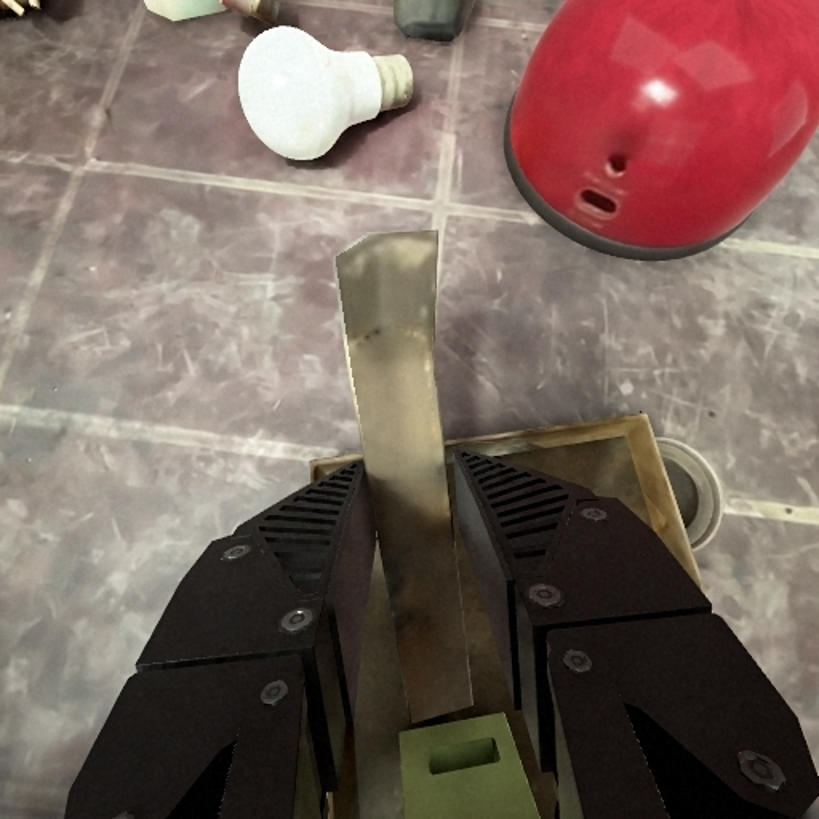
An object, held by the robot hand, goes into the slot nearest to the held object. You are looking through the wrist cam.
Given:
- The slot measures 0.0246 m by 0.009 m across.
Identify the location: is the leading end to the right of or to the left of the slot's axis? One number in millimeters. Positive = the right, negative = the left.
-5.5

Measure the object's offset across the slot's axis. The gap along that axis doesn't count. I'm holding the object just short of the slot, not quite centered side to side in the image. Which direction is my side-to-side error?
Leftward.

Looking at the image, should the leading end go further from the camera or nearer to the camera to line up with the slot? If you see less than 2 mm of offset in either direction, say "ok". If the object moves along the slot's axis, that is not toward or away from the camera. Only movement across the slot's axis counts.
ok

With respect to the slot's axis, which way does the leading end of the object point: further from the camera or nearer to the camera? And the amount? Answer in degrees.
0°

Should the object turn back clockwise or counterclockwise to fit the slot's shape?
clockwise

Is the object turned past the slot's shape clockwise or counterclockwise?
counterclockwise

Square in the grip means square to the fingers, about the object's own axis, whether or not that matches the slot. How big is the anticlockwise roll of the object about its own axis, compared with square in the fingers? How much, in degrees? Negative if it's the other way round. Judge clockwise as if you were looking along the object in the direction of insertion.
7
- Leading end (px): (440, 708)
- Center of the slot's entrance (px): (463, 755)
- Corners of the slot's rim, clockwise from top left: (426, 749), (494, 736), (501, 761), (430, 775)
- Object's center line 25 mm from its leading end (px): (431, 644)
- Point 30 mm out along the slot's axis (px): (453, 681)
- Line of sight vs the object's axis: 43°
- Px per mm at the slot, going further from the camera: 2.9
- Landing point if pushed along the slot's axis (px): (447, 756)
